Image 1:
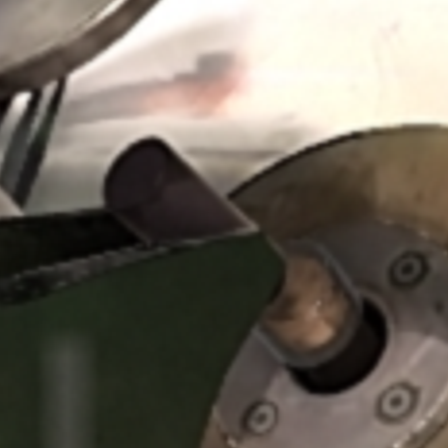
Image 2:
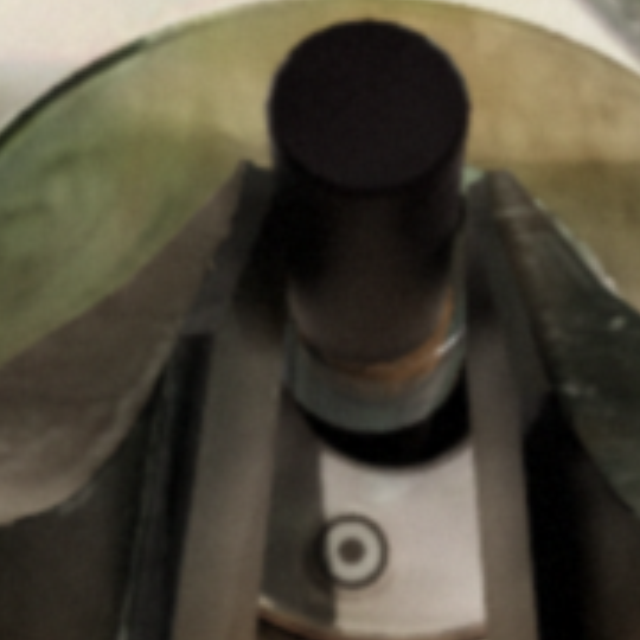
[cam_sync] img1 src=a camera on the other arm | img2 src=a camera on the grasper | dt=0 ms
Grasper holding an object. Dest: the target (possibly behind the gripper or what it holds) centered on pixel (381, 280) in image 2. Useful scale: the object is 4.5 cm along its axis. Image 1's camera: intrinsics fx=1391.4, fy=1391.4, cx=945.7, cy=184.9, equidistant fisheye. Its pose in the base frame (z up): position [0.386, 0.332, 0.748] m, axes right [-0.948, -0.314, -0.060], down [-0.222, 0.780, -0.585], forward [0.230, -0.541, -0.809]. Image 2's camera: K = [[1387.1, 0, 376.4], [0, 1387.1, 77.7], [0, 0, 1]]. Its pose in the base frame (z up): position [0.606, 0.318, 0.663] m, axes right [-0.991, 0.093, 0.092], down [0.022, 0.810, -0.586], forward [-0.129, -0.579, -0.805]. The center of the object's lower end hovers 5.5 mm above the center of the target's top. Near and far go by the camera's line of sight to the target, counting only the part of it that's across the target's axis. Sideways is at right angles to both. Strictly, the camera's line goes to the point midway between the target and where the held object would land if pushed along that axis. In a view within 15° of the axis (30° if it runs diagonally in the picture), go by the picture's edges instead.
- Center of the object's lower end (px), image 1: (256, 281)
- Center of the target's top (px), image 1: (283, 282)
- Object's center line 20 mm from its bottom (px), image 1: (204, 236)
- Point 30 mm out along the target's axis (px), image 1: (223, 204)
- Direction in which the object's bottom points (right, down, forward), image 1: [0.18, 0.52, 0.83]
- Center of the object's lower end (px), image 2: (369, 291)
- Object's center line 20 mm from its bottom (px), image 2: (368, 220)
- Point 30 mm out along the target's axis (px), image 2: (408, 142)
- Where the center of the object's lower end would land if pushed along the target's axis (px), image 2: (364, 312)
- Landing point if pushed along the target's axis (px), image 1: (267, 295)

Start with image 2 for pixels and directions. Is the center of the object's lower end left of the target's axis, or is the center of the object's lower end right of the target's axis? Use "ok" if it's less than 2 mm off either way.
ok

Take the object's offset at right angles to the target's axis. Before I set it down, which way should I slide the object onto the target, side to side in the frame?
Right

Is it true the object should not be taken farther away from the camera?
No

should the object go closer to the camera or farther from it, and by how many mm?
farther from the camera, 4.6 mm

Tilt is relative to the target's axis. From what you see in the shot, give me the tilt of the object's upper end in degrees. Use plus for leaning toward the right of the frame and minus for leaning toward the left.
-4°

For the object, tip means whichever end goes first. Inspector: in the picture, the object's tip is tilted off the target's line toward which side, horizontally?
Right

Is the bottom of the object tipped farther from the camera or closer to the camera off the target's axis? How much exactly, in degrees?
7° farther
